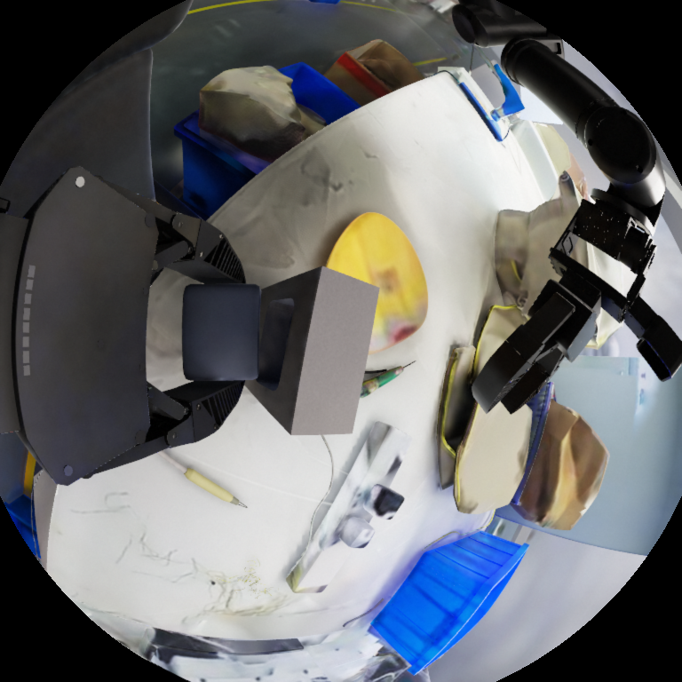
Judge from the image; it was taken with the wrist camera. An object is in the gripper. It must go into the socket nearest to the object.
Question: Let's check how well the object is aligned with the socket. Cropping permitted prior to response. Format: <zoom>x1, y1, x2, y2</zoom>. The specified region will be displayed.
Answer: <zoom>180, 220, 380, 420</zoom>
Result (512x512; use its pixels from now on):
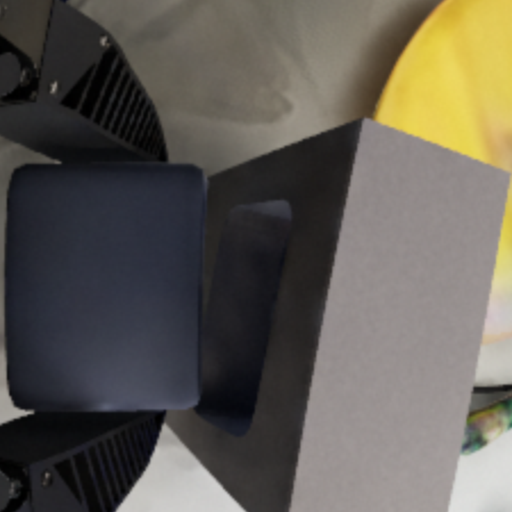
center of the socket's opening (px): (234, 315)
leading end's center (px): (198, 287)
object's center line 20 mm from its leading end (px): (125, 286)
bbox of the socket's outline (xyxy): [193, 200, 290, 436]
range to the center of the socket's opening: 18.6 cm
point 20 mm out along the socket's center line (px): (165, 302)
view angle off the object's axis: 87 deg
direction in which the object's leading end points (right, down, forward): [0.93, 0.01, 0.36]
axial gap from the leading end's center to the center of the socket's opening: 11.8 mm
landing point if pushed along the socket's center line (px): (238, 295)
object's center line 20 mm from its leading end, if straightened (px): (127, 273)
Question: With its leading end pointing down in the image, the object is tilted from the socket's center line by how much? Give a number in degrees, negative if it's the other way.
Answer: -9
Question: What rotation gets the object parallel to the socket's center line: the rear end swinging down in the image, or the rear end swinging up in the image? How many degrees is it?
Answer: 9 deg up
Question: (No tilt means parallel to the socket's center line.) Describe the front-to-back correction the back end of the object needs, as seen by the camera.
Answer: Leaning toward the camera
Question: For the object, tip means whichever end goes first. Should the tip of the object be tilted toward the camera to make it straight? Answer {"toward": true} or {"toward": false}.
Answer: {"toward": false}
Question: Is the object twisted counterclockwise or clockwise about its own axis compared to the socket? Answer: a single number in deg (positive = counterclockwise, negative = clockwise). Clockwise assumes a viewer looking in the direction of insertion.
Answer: -2
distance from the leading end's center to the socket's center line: 5.6 mm
